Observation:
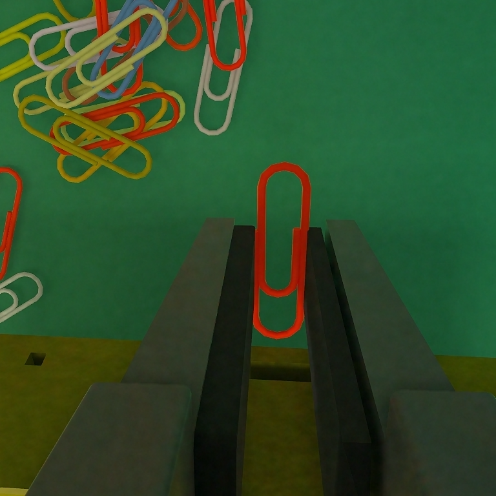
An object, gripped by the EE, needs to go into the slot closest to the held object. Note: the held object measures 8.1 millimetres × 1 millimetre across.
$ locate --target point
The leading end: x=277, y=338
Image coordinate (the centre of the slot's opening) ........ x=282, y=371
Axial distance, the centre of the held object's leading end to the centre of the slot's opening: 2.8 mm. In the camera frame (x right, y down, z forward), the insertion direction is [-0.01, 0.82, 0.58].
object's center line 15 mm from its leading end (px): x=279, y=248
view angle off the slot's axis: 43 degrees
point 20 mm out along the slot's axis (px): x=289, y=264
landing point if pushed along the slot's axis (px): x=276, y=351
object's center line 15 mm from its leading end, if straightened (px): x=280, y=259
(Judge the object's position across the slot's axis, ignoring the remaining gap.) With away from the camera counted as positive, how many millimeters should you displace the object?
-3.9 mm
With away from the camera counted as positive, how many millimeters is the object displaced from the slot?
3.9 mm
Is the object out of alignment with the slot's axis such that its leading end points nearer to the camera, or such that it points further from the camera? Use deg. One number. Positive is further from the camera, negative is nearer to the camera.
-12
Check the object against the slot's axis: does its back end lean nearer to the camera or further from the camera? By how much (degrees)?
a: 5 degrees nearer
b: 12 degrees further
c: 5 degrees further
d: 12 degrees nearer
b
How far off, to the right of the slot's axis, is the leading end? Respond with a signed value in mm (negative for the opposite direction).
-1.2
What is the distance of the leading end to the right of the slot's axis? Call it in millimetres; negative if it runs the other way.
-1.2
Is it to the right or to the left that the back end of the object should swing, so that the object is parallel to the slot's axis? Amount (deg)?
right, 1 degree
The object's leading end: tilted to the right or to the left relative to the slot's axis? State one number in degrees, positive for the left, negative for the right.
-1
